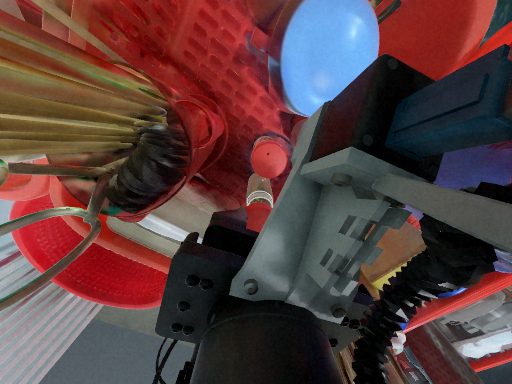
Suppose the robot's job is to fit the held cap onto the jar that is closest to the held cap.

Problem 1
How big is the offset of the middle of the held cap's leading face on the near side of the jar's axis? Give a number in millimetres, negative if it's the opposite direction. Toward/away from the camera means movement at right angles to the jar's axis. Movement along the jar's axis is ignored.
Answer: 0.7

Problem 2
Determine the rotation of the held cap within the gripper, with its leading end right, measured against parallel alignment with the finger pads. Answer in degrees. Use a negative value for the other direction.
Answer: 0

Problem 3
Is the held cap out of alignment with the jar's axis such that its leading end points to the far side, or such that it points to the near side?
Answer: far side

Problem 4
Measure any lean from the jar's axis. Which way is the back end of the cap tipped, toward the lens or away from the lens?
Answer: Toward the lens

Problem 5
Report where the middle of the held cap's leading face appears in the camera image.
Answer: (258, 220)

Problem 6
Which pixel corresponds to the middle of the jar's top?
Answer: (260, 208)

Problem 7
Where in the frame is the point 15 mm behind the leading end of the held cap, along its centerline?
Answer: (259, 226)

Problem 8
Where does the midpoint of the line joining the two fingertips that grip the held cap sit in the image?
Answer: (260, 217)

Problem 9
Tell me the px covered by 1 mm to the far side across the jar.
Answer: 0.7

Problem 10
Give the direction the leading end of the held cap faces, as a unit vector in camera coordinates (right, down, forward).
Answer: [-0.06, -0.23, 0.97]

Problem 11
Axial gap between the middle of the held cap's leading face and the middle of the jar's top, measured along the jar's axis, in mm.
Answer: Unclear at this size: probably 10 to 30 mm. A closer look would help.

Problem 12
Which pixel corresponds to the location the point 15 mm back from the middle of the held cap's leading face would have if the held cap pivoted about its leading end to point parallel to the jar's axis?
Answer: (258, 228)

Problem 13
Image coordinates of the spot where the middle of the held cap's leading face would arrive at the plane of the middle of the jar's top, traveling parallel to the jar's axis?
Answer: (258, 208)
